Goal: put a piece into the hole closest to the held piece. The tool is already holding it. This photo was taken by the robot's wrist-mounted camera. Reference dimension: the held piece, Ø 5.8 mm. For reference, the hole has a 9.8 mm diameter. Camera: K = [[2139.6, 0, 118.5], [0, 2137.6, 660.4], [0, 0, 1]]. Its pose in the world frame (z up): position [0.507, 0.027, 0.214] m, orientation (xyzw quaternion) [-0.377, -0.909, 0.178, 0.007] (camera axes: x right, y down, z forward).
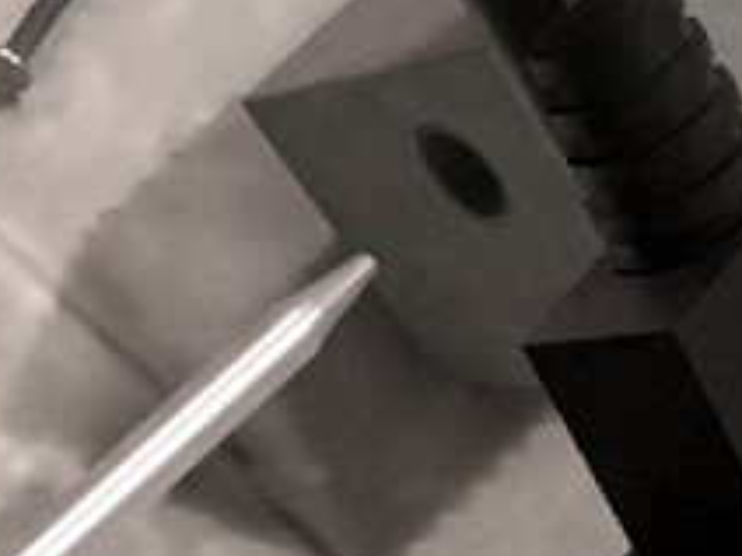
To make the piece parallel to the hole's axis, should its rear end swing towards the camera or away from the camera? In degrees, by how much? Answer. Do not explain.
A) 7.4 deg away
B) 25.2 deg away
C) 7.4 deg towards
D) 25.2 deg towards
A
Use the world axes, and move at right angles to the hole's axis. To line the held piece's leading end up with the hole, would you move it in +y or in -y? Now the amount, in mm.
0 mm
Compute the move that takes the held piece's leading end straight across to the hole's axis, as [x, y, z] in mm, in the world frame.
[0.0, 0.1, -0.2]
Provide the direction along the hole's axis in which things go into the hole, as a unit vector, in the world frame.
[-1.00, 0.00, 0.00]
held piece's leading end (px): (367, 263)
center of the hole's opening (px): (463, 175)
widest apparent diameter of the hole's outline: 108 px
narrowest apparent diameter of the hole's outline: 45 px
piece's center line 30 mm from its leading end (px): (133, 475)
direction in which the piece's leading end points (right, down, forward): [0.70, -0.66, 0.27]
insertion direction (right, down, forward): [0.71, -0.68, 0.15]
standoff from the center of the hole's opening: 12 mm
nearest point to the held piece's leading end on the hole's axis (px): (368, 264)
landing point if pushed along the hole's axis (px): (462, 173)
